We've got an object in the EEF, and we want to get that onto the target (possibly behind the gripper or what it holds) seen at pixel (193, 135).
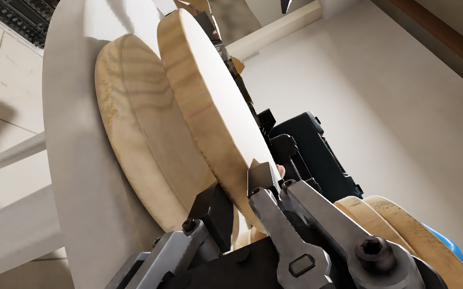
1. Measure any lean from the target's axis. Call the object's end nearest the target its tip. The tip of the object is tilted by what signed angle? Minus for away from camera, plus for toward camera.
-5°

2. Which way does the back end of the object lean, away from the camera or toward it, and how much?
Toward the camera, 5 degrees.

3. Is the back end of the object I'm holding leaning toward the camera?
Yes.

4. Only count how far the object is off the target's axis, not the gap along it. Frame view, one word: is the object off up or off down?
down
